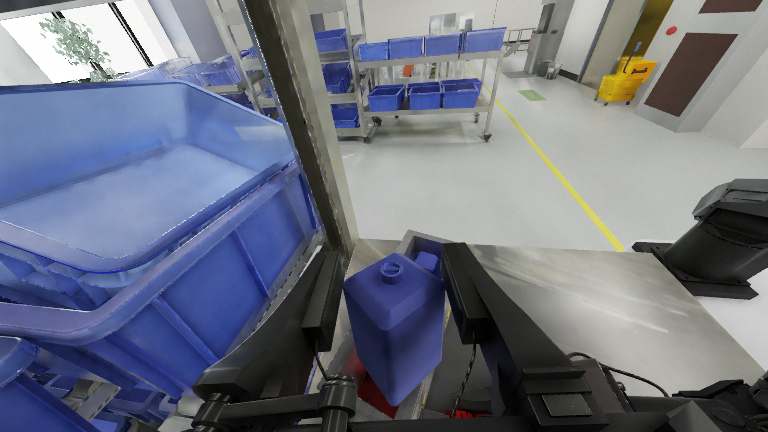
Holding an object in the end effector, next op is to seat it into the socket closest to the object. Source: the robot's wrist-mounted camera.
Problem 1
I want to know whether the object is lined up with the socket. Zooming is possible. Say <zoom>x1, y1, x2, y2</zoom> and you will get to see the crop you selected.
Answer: <zoom>290, 202, 520, 432</zoom>
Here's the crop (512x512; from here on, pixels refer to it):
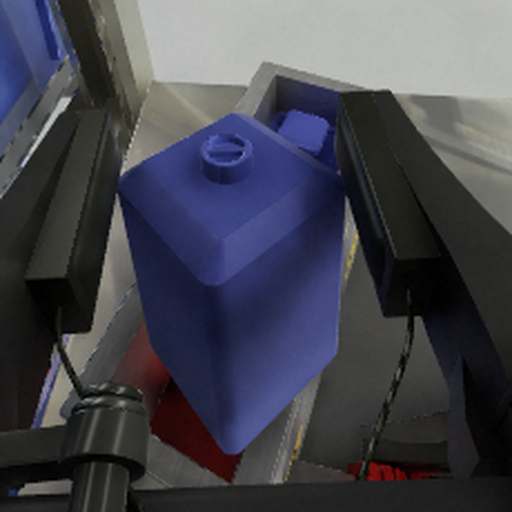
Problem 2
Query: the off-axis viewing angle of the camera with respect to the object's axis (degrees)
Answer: 31 degrees
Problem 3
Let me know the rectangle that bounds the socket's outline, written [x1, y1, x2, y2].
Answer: [99, 263, 288, 485]
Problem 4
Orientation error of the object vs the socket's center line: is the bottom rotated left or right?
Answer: Left
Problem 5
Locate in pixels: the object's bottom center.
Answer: (241, 344)
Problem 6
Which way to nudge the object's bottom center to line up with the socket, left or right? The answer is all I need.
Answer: Left
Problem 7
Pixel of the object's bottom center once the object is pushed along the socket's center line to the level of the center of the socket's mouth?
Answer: (242, 354)
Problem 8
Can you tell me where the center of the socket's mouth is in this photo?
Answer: (198, 357)
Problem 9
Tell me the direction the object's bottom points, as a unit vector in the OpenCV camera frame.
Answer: [0.08, 0.89, 0.45]
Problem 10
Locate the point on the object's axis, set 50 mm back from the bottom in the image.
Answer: (232, 230)
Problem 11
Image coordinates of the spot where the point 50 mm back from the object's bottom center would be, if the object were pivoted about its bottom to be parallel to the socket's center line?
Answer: (232, 269)
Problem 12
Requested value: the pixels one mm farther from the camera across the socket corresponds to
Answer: 3.5
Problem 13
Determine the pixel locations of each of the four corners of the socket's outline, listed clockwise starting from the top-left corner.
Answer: (173, 263), (288, 317), (231, 485), (99, 401)
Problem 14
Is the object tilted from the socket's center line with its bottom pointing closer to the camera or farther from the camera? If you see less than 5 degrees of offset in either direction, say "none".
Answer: Closer
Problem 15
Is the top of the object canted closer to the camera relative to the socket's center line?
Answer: No
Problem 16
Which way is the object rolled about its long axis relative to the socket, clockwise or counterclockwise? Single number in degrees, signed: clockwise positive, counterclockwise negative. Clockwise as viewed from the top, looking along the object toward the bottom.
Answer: 25
